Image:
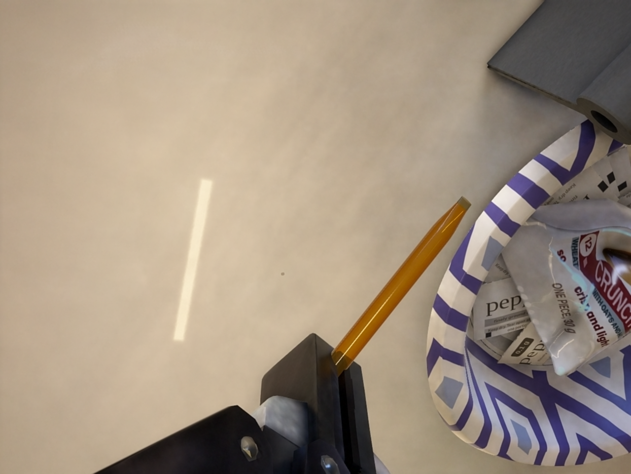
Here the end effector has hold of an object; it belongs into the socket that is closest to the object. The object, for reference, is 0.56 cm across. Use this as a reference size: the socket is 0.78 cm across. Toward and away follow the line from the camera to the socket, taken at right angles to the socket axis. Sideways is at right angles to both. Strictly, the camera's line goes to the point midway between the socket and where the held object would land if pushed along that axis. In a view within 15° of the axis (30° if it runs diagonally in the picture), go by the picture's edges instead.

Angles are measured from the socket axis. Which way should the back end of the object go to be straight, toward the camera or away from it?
Away from the camera, by 11°.

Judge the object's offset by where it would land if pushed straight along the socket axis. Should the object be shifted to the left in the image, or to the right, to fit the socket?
It should be shifted to the right.

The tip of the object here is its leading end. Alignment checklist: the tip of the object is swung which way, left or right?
left
